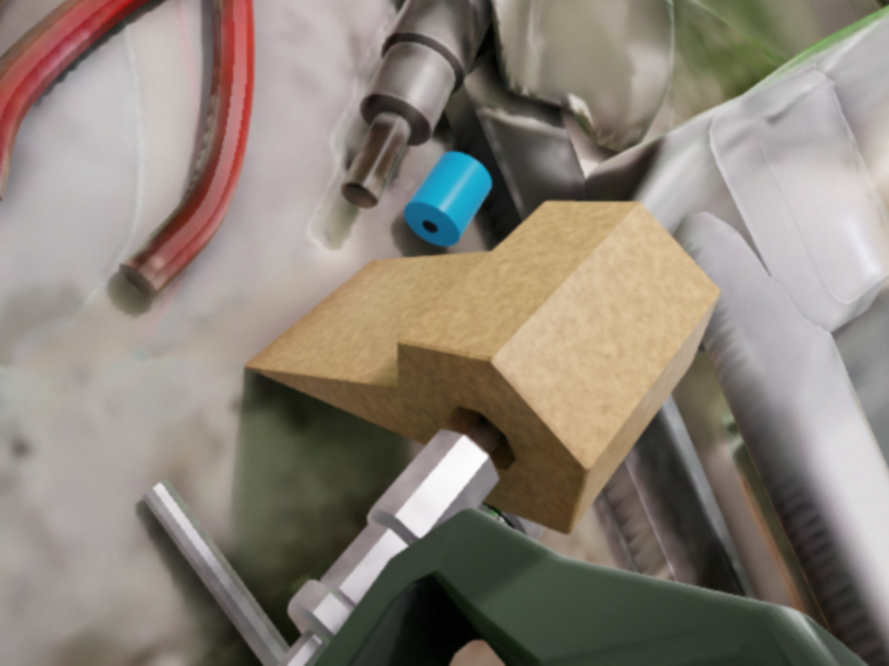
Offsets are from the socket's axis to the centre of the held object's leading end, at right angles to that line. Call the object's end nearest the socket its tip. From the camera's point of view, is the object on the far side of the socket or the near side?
The near side

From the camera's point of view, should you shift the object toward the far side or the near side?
The far side

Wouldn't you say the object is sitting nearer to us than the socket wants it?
Yes
